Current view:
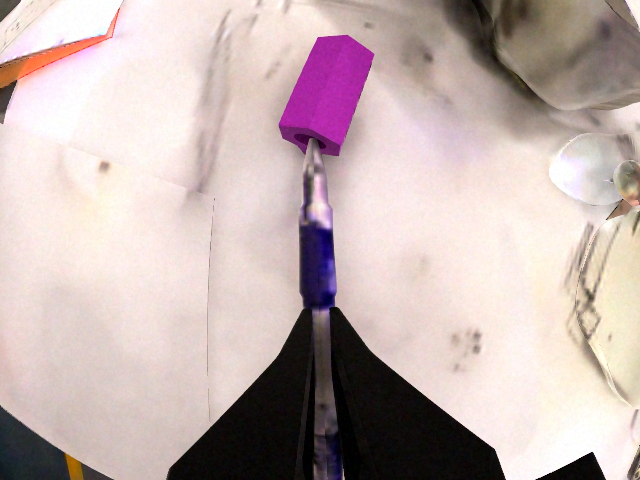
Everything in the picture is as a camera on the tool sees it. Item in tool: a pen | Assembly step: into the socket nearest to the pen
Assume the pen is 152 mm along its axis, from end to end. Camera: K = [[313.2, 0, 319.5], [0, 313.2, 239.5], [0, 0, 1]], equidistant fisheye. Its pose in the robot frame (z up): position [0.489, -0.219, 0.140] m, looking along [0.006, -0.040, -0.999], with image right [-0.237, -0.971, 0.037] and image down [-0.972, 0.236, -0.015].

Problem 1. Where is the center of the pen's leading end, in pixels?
(312, 139)
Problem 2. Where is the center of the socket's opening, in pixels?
(309, 141)
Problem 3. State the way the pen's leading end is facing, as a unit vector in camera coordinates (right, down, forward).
[-0.04, -1.00, 0.03]
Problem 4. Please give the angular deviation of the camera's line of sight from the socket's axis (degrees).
72°
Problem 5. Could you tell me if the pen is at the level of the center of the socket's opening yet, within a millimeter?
Yes
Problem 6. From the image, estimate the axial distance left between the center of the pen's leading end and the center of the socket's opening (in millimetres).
0.8 mm
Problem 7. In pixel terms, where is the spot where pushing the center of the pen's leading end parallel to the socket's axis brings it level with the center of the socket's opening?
(313, 137)
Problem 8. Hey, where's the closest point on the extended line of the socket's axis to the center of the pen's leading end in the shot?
(309, 143)
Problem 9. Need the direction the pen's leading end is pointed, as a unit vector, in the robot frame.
[0.98, -0.20, -0.02]
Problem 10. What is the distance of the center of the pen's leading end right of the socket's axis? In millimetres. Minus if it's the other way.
+0.8
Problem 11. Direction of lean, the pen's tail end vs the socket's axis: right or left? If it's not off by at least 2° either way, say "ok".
Right
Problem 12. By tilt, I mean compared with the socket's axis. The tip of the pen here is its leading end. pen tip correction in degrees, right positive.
21
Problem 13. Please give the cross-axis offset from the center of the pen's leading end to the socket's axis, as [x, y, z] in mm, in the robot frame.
[0.8, 1.3, -6.5]
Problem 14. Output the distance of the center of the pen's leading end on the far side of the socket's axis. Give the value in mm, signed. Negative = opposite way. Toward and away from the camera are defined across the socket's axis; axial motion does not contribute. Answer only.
-6.6
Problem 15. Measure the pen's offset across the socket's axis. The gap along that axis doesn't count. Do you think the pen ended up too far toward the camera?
Yes
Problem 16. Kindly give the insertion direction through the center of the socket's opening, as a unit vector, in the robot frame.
[0.84, -0.54, 0.00]
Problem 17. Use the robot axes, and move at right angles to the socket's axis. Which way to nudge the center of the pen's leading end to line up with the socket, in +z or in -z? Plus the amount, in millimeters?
-z, 6.5 mm
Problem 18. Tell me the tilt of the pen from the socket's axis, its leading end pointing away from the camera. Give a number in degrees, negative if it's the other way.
+4
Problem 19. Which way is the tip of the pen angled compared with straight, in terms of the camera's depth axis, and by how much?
Away from the camera, 4°
